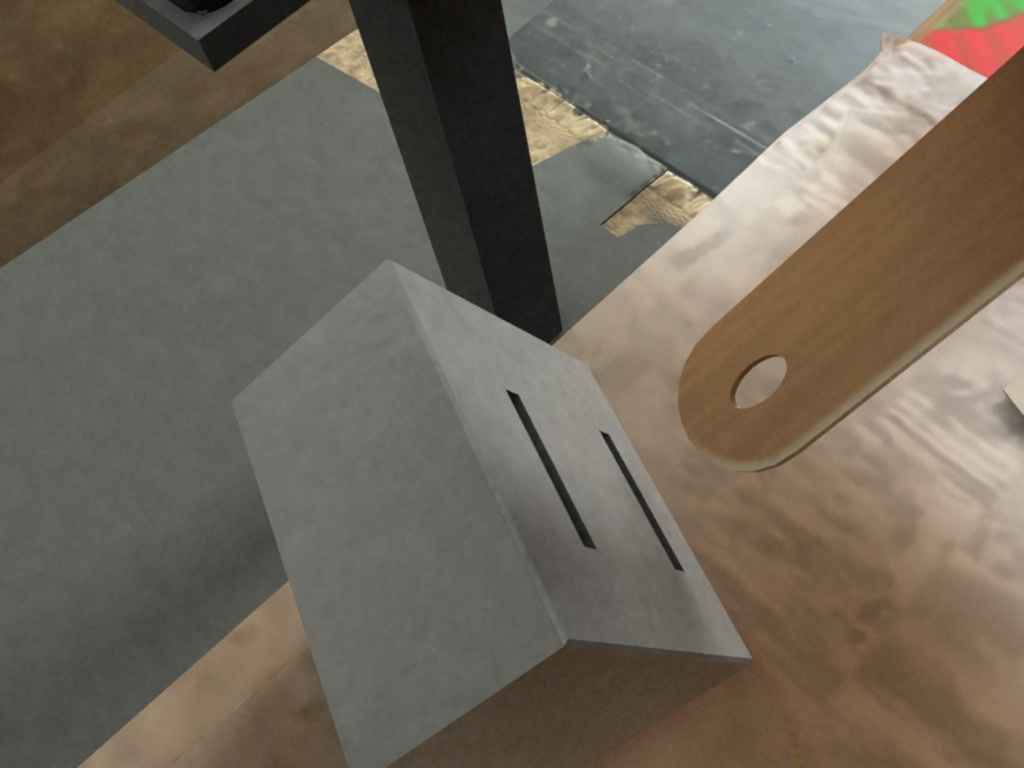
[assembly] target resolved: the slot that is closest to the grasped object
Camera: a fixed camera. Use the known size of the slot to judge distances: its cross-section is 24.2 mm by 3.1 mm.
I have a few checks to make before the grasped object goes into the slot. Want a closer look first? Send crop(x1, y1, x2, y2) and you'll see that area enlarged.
crop(434, 70, 1024, 660)
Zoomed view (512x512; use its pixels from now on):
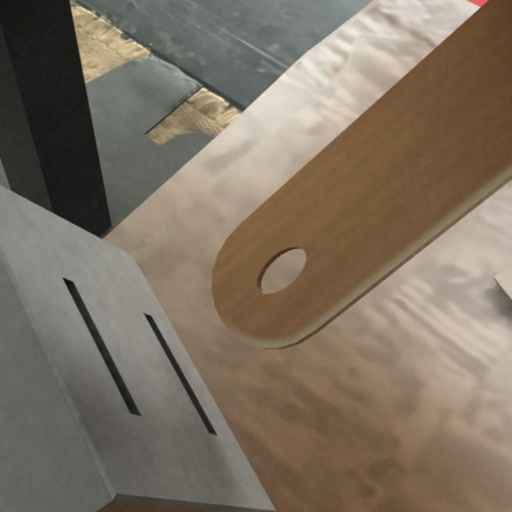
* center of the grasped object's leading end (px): [223, 321]
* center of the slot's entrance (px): [179, 371]
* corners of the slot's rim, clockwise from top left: [143, 312], [151, 316], [217, 435], [209, 433]
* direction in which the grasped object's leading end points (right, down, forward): [-0.65, 0.63, 0.42]
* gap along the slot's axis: 10.7 mm
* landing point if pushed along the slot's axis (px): [173, 358]
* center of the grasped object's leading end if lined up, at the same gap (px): [230, 334]
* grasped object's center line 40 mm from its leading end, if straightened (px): [435, 166]

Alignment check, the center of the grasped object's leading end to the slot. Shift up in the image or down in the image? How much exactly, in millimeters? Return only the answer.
down, 2.4 mm

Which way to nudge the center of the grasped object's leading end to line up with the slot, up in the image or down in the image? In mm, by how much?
down, 2.4 mm

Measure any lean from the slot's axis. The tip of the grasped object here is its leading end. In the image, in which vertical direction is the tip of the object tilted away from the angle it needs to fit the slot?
Down

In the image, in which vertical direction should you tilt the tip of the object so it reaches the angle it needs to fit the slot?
Up

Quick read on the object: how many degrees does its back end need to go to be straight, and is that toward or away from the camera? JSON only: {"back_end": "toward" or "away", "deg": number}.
{"back_end": "away", "deg": 7}

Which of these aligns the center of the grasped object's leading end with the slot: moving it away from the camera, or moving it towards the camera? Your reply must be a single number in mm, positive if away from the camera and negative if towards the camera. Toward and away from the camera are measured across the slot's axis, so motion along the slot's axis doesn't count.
-1.8
